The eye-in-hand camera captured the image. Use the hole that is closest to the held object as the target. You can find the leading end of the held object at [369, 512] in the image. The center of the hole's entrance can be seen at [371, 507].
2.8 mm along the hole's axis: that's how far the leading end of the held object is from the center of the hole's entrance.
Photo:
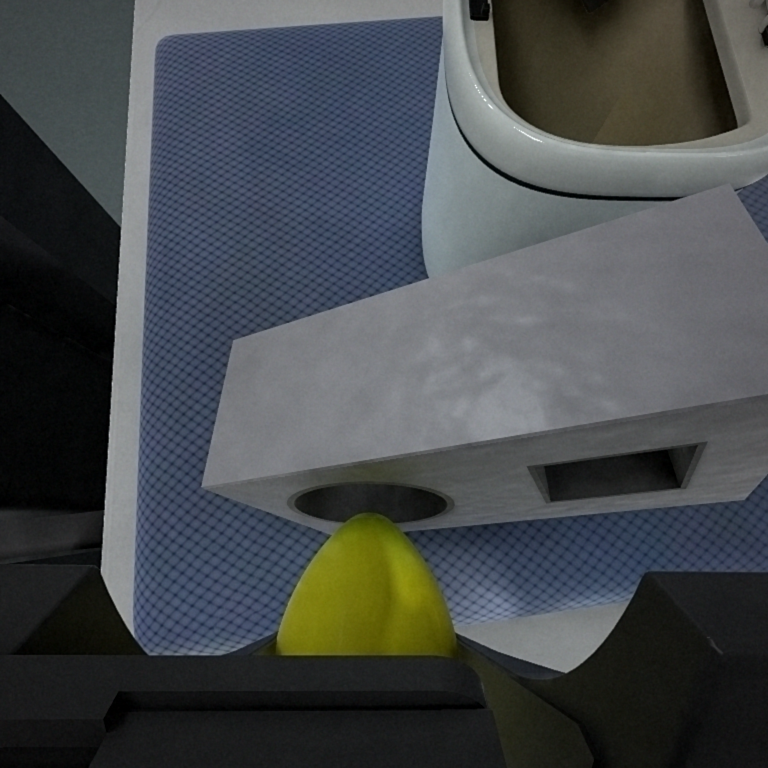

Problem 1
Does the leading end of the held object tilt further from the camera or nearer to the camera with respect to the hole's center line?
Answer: nearer

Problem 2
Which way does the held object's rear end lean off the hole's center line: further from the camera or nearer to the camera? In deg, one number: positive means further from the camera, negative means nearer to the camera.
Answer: 9

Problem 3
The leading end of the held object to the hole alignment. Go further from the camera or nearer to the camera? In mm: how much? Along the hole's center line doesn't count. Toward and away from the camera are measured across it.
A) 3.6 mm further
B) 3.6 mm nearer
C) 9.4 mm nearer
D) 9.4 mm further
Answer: A

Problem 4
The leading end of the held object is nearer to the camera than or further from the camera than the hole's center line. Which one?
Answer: nearer
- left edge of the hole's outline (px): [294, 506]
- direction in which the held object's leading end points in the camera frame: [0.02, -0.93, 0.37]
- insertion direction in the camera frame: [0.00, -0.86, 0.50]
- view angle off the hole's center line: 76°
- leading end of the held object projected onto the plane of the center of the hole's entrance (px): [369, 504]
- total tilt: 9°
